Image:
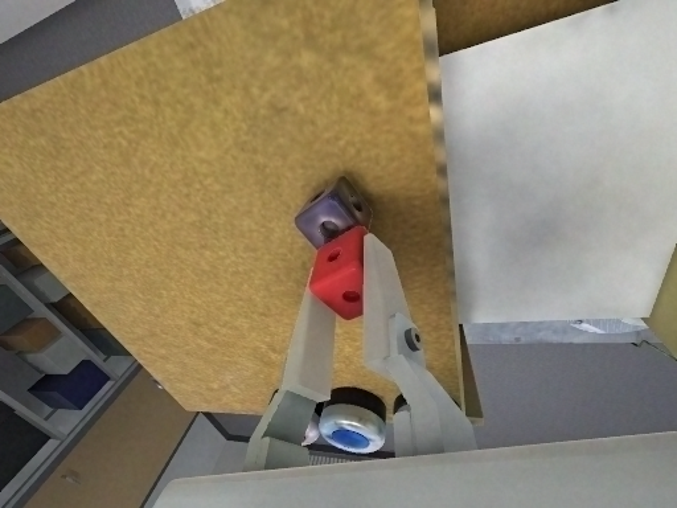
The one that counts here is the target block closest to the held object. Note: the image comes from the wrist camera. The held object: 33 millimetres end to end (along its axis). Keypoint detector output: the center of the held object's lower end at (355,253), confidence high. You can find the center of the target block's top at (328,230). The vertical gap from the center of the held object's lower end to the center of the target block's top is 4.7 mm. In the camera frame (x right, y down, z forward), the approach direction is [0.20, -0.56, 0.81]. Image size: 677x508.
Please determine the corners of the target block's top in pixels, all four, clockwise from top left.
(291,223), (331,193), (367,237), (325,261)
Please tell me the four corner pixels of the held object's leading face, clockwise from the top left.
(317,248), (361,221), (394,259), (351,280)
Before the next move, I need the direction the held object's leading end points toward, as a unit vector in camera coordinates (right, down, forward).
[0.11, -0.66, 0.75]
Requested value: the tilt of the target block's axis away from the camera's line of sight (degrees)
32.8
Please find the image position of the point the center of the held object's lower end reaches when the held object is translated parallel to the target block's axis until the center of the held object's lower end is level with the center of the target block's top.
(356,249)
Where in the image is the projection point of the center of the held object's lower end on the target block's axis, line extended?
(326,234)
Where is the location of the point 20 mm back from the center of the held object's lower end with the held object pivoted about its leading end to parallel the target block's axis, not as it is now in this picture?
(349,274)
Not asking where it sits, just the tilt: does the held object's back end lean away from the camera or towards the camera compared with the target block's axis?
Away
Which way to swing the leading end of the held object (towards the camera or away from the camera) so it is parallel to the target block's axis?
Away
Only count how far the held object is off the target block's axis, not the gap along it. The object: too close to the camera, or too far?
Too far
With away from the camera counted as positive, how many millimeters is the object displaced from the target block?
5.7 mm
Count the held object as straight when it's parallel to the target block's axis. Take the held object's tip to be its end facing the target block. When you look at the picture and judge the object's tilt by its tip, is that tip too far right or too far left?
The tip is too far left.
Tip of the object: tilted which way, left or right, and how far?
6.8° to the left
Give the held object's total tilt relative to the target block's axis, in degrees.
8.4
